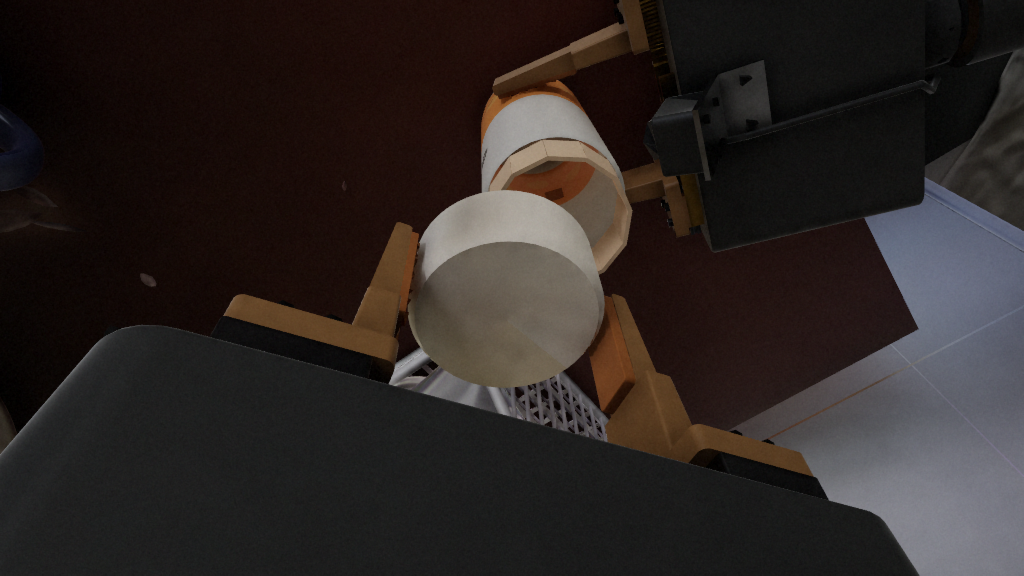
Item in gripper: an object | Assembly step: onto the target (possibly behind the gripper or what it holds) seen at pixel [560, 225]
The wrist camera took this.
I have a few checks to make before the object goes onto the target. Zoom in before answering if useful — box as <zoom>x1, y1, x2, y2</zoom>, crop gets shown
<zoom>260, 40, 710, 490</zoom>
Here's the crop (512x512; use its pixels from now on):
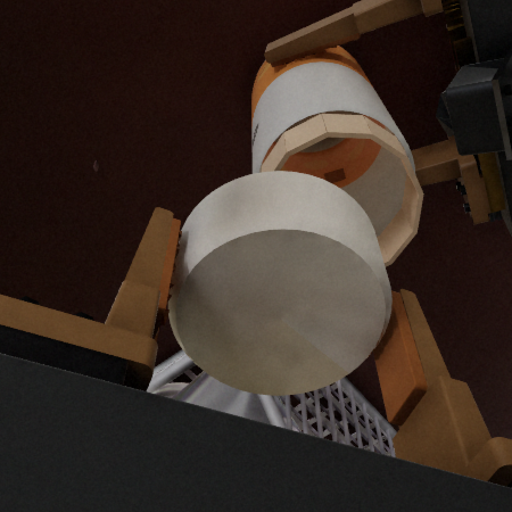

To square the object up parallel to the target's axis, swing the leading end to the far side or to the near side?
far side
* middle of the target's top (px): [341, 210]
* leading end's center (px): [277, 263]
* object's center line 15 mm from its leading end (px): [279, 298]
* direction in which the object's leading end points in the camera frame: [-0.04, -0.57, 0.82]
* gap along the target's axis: 28.3 mm
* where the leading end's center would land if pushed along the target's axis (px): [274, 216]
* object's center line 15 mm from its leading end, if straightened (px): [280, 293]
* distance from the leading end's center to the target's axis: 19.5 mm
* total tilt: 5°
